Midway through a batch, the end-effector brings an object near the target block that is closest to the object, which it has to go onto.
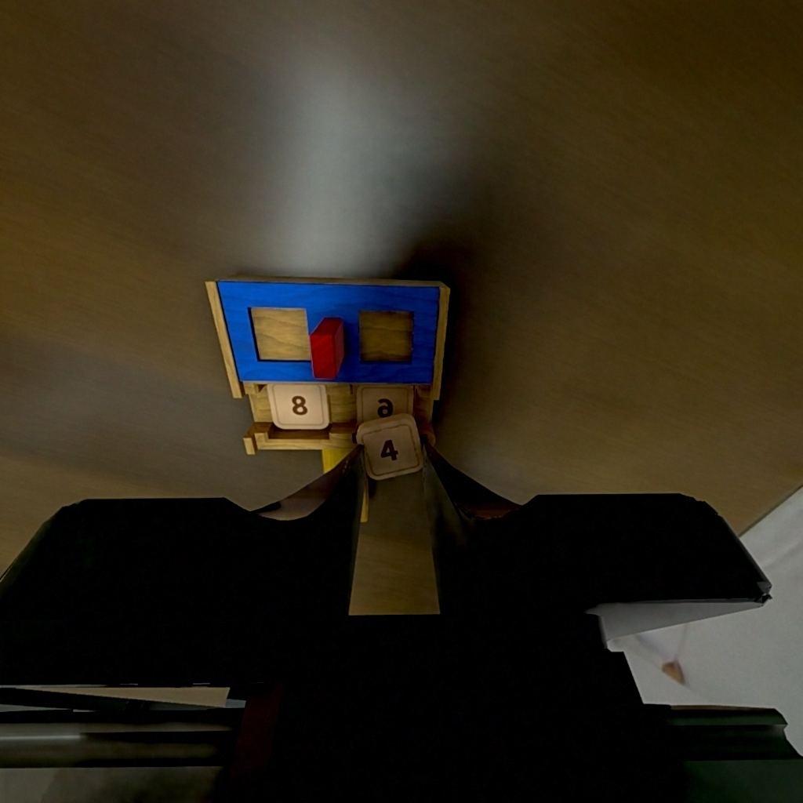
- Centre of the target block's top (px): (384, 408)
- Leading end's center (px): (391, 443)
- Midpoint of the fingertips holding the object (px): (393, 440)
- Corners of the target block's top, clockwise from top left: (354, 381), (414, 382), (412, 432), (357, 432)
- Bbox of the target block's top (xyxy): [354, 381, 414, 432]
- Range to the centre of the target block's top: 15.5 cm
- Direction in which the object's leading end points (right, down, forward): [-0.02, -0.31, 0.95]
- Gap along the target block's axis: 10.1 mm
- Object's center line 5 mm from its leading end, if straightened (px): (391, 449)
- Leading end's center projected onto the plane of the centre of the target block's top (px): (390, 431)
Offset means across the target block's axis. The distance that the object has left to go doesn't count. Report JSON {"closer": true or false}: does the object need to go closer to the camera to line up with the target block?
{"closer": true}
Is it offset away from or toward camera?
Away
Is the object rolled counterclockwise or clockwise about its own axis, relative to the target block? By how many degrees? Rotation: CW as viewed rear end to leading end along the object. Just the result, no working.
Counterclockwise, 15°
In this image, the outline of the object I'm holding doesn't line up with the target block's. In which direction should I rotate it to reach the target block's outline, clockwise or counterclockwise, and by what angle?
Clockwise, 15°.
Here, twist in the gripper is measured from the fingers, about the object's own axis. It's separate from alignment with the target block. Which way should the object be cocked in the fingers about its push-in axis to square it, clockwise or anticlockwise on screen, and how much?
clockwise, 13°
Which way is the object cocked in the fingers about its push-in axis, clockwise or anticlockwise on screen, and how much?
anticlockwise, 13°
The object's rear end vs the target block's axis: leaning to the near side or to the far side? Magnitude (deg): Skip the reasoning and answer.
Near side, 10°
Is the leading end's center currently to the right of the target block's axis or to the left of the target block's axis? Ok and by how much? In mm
Right, 3.0 mm
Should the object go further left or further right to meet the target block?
left
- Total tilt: 10°
